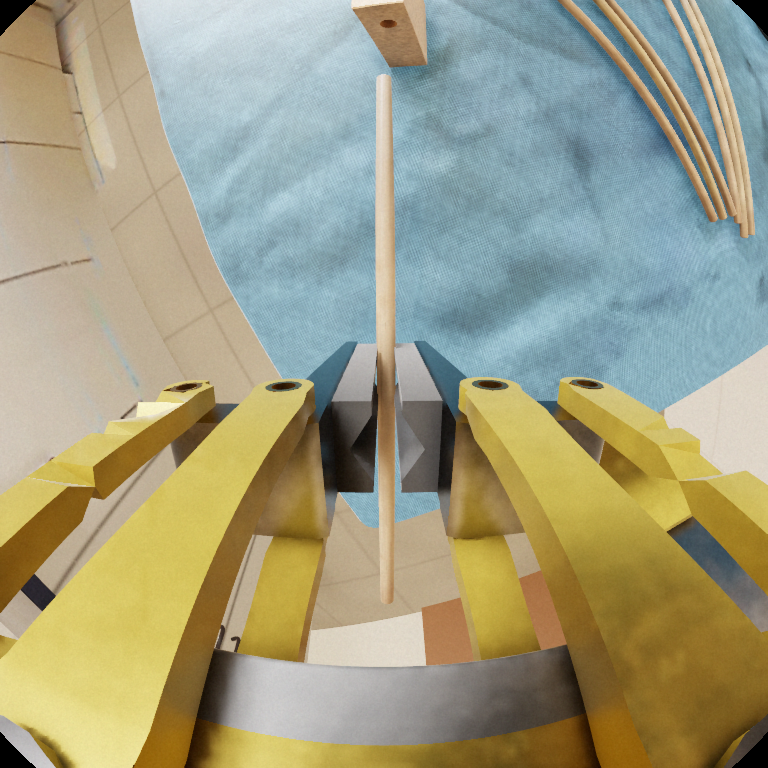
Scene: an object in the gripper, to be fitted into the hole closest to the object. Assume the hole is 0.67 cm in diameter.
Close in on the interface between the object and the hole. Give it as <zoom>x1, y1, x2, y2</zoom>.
<zoom>330, 0, 550, 220</zoom>
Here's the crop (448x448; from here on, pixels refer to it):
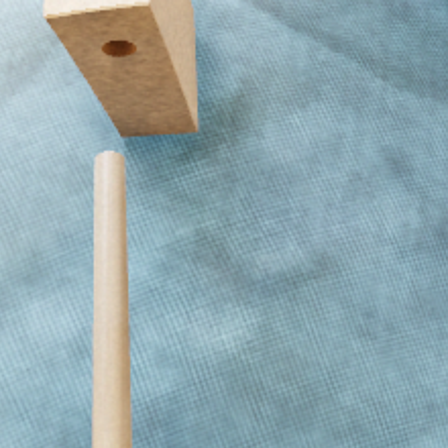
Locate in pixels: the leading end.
[109, 156]
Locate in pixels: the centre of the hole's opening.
[119, 48]
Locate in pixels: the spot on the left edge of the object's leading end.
[94, 156]
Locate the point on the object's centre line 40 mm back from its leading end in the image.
[111, 357]
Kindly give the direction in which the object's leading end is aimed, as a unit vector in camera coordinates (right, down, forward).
[-0.01, -0.95, -0.31]
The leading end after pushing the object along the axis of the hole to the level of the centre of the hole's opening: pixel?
[109, 32]
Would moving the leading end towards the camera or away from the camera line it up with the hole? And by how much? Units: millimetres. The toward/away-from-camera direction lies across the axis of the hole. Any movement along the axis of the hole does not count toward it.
away, 6.1 mm
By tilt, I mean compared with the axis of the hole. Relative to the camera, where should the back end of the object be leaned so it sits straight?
Away from the camera
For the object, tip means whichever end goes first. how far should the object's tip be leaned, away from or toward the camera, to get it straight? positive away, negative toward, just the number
-6°
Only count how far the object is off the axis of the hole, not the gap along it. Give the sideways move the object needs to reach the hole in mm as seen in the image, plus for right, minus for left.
+1.7 mm
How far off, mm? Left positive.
1.7 mm
